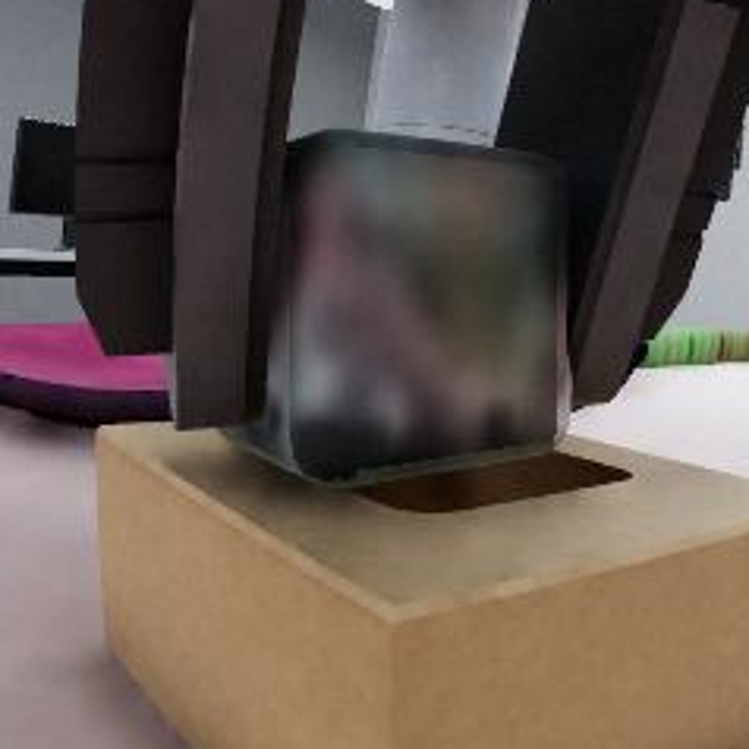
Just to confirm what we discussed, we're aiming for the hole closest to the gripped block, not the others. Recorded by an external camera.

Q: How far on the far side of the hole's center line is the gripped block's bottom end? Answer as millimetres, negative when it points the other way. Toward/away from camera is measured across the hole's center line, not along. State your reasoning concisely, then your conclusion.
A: Lower end at (383, 449), hole at (440, 459)
Gap along the axis ≈ 1.2 mm
Pushed straight in, it lands at (382, 463)
Its miss has a component of 8.3 px to the near side
Scale that way ≈ 2.36 px/mm
Offset = 8.3 / 2.36 = 3.5 mm
So: -3.5
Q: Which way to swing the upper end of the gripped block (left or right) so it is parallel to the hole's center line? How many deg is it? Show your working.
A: Lower end at (383, 449)
20 mm back along its center line: (384, 215)
If it were straight, that would be at (401, 216)
The difference has a component of 16.6 px left
At about 11.7 px/mm, that's 16.6 / 11.7 = 1.4 mm
Its upper end leans asin(1.4 / 20) = 4° that way, so its lower end points right
So: 4° right
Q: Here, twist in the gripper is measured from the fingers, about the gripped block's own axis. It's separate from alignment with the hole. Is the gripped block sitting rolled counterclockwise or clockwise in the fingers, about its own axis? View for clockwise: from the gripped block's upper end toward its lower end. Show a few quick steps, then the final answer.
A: Across its lower end, its midline runs from (251, 465) to (497, 435)
Square in the fingers, that would run from (244, 460) to (509, 439)
So it's rolled about 11° counterclockwise
So: Counterclockwise
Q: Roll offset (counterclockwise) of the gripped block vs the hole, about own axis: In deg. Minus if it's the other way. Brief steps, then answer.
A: Across its lower end, its midline runs from (251, 465) to (497, 435)
Matched to the hole, that would run from (257, 468) to (489, 434)
So it's rolled about 5° clockwise
So: -5
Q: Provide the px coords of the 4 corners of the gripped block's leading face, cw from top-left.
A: (204, 440), (425, 417), (588, 459), (317, 500)
